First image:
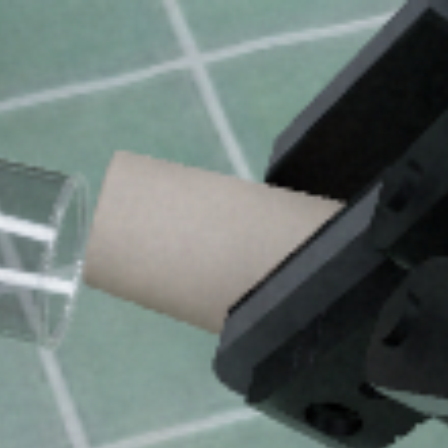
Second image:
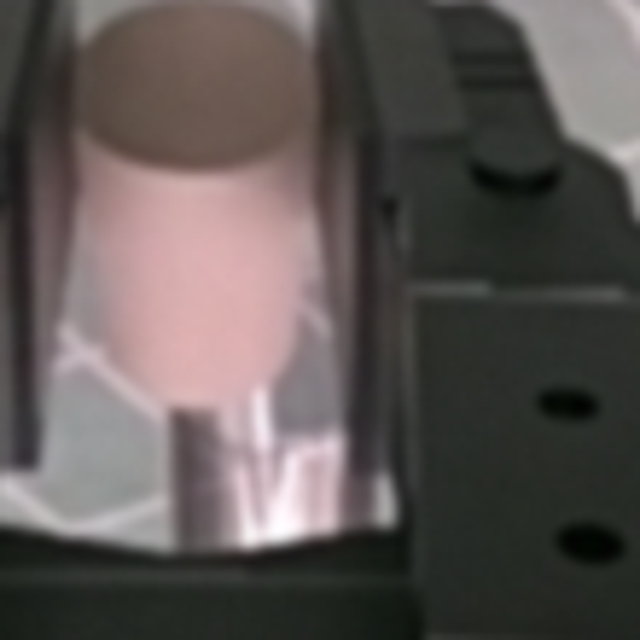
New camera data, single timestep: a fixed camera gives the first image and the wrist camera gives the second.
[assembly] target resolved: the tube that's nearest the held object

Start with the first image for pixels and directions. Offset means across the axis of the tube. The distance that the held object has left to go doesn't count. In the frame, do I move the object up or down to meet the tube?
down
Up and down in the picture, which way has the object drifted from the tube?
Up
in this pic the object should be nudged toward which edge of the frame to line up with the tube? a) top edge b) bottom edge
b
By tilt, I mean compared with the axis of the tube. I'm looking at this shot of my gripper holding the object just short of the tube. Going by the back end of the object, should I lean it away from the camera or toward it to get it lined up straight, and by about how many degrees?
Toward the camera, 6°
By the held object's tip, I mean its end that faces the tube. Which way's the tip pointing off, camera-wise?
Toward the camera.
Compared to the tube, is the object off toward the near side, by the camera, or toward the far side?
Toward the far side, 3 mm.
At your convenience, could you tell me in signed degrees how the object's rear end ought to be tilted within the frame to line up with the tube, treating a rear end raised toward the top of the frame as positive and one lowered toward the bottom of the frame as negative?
+4°
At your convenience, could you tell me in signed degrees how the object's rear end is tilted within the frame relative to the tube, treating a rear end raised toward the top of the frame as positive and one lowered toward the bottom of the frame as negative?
-4°
